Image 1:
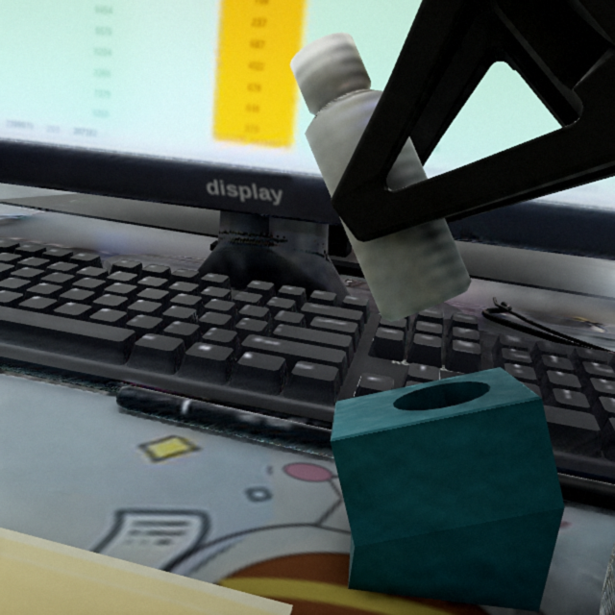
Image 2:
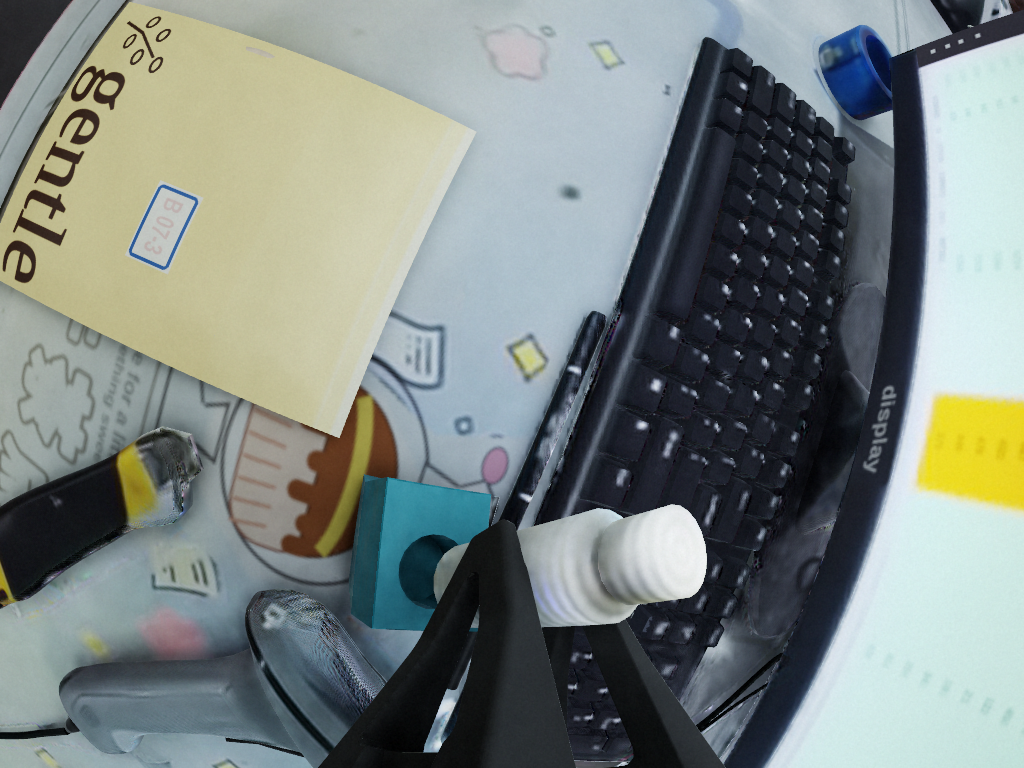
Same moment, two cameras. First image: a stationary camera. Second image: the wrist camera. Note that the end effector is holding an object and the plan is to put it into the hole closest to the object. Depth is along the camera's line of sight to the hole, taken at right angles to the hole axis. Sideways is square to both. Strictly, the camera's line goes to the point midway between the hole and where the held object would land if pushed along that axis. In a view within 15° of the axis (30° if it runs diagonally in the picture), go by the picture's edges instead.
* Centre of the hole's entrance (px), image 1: x=440, y=395
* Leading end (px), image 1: x=428, y=306
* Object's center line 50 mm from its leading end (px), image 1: x=360, y=144
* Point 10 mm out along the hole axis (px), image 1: x=433, y=361
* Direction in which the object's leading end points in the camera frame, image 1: [0.38, 0.92, -0.03]
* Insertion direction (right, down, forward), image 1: [0.22, 0.97, 0.06]
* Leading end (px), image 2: x=468, y=585
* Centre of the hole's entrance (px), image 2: x=434, y=572
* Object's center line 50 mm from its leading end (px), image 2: x=581, y=570
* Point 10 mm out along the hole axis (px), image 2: x=446, y=574
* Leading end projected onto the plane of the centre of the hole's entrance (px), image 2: x=435, y=577
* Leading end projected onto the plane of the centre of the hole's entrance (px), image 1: x=447, y=393
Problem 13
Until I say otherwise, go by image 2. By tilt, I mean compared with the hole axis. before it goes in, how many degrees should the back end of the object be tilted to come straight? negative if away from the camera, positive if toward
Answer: +3°
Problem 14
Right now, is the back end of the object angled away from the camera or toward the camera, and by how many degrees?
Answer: Away from the camera, 3 degrees
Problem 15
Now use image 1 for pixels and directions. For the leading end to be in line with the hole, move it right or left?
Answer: Left
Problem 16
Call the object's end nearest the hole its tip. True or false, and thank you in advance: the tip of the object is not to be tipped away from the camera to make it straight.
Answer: False
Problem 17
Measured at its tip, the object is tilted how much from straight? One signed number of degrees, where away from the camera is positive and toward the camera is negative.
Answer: -3°
